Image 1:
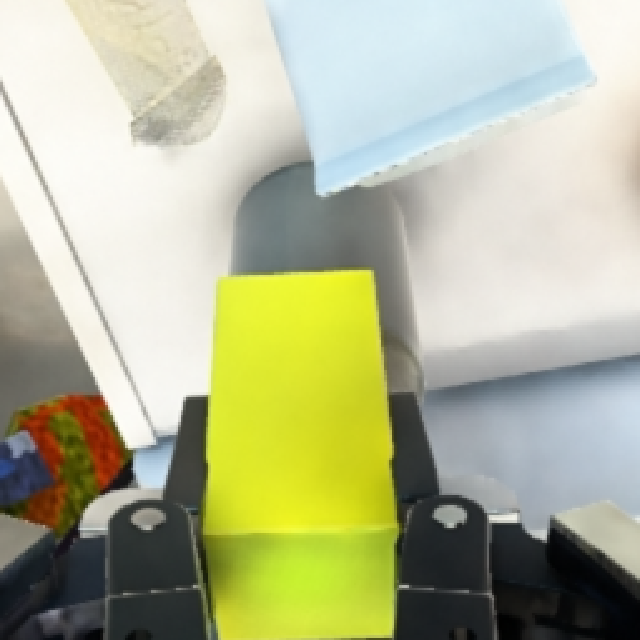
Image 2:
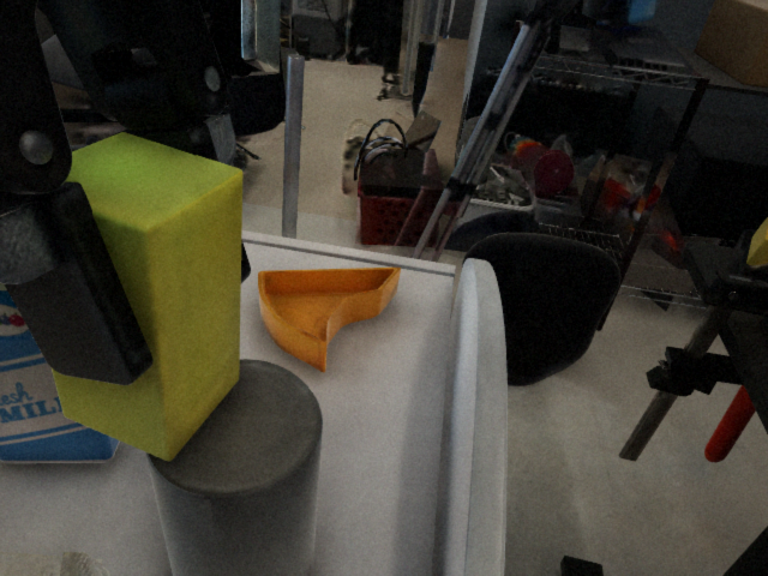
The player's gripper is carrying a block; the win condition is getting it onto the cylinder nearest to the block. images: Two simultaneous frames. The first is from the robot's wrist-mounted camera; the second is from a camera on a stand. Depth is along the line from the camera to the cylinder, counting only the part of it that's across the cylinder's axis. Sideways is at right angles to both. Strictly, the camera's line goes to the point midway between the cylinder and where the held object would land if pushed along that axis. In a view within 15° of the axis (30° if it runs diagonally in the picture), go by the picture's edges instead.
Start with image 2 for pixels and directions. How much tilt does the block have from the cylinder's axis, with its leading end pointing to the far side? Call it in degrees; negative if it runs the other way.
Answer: 1

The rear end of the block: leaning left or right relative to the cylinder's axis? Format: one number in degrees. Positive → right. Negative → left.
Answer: 3

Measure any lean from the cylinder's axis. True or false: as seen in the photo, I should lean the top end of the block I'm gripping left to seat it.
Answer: True

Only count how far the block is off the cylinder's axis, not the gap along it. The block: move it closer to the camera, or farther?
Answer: Closer

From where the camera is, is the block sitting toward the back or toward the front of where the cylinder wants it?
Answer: back
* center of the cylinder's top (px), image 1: (320, 392)
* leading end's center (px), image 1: (298, 329)
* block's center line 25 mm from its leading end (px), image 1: (301, 421)
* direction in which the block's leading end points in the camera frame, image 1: [-0.01, -0.66, 0.75]
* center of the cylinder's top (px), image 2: (234, 419)
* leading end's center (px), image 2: (157, 397)
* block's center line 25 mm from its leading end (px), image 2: (149, 321)
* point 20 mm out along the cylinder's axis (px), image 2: (229, 361)
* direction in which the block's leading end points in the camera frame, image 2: [-0.17, 0.80, 0.58]
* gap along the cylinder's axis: 3 mm
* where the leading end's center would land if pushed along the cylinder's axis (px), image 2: (158, 405)
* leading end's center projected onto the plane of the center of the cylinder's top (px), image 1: (299, 320)

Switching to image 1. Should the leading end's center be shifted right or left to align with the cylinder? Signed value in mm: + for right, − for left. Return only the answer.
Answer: 4
